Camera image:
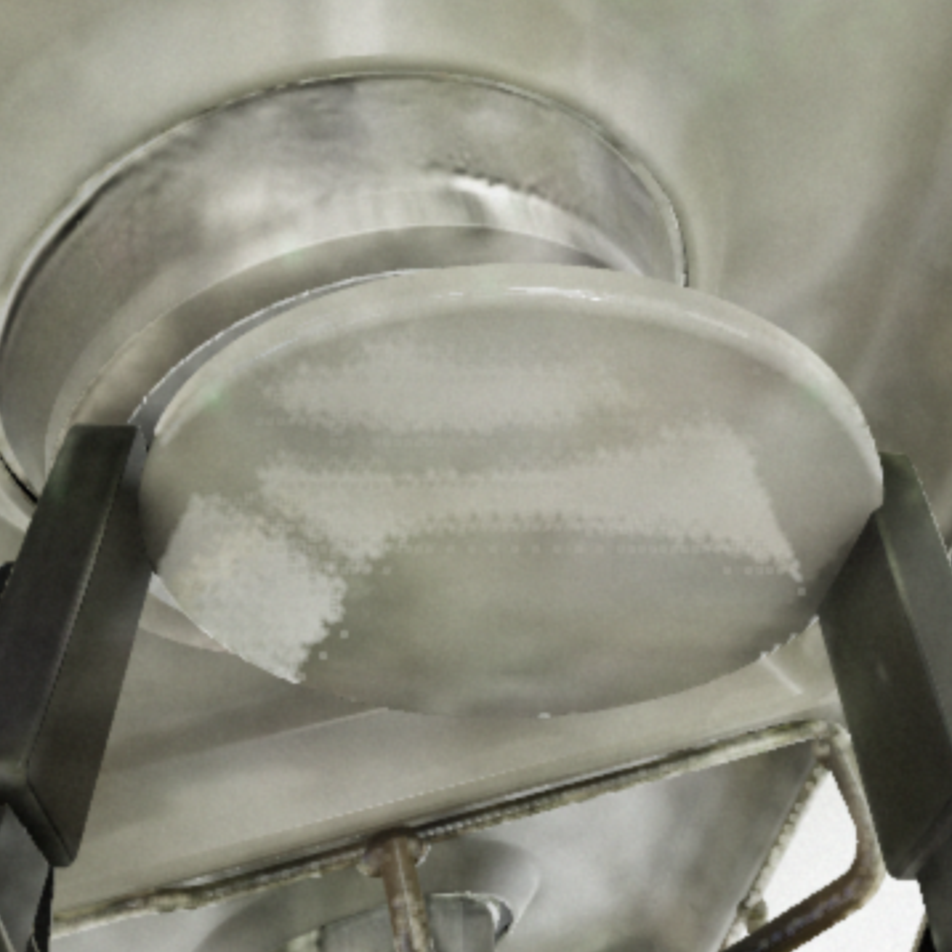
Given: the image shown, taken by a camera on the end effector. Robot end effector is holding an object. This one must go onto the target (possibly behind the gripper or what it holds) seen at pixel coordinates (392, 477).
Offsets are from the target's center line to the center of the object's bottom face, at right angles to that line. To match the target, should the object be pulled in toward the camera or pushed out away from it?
Pushed out
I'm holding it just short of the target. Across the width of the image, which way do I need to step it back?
To the left.
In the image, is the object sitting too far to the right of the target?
Yes
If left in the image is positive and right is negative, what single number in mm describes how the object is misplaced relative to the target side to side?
-12.3 mm
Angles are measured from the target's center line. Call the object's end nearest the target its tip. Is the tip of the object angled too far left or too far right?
Too far right
